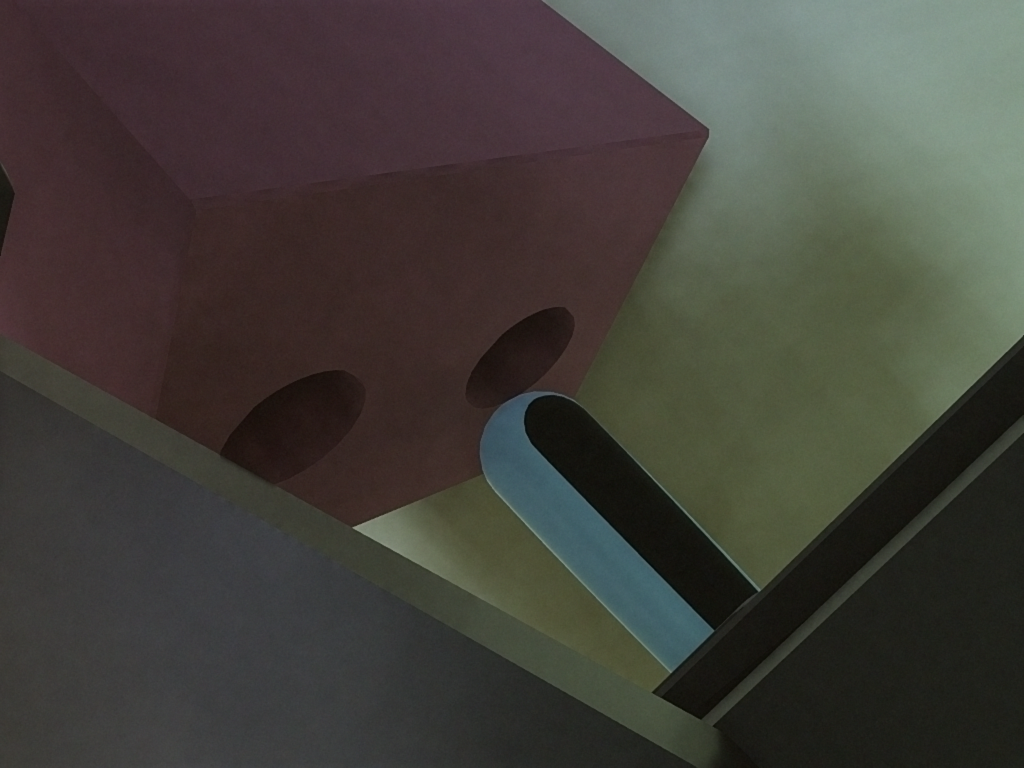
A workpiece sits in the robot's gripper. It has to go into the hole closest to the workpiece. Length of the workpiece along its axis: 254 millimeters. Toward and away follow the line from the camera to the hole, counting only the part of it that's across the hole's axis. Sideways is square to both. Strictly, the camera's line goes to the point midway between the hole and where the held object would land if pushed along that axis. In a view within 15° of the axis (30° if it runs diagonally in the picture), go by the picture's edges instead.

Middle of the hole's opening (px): (521, 358)
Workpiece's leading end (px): (501, 408)
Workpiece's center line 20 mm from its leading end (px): (618, 532)
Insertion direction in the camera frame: [-0.63, -0.65, 0.43]
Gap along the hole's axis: 6 mm
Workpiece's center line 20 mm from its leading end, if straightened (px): (615, 528)
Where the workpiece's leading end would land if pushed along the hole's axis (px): (471, 378)

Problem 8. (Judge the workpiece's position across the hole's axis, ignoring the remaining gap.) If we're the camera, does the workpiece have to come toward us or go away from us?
away from us

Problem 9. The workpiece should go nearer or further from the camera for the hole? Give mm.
Further, 6 mm.

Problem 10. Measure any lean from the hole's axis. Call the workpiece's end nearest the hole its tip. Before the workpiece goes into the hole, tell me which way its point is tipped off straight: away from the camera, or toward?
Toward
